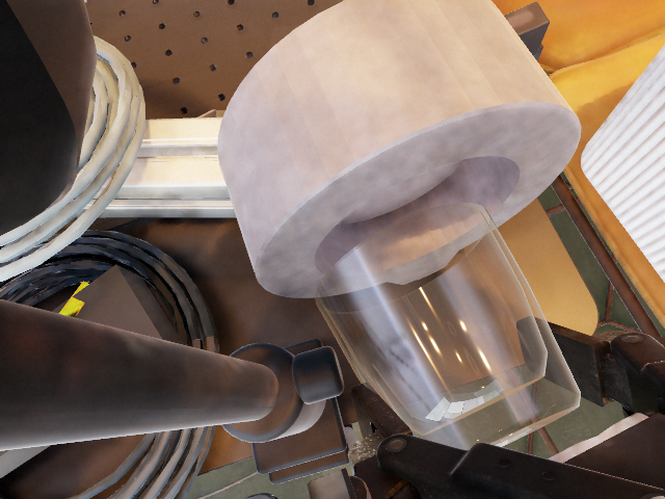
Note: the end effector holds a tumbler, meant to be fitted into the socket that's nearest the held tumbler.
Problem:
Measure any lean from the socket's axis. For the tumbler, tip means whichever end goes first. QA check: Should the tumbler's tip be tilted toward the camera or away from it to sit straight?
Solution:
The tip should be tilted 5° toward the camera.

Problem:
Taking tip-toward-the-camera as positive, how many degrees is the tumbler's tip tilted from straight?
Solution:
-5 degrees

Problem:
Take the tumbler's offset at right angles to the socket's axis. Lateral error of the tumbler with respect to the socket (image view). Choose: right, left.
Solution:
Left

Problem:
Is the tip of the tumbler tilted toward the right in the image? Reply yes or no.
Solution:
no

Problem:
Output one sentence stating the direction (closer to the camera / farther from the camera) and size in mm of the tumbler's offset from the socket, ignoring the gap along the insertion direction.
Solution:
The tumbler is 20.5 mm farther from the camera.

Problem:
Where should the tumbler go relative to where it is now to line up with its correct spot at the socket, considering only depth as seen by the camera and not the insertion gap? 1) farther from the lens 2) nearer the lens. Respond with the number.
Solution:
2

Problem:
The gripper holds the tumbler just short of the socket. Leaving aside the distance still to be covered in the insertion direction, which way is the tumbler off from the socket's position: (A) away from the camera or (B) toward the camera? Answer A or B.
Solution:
A
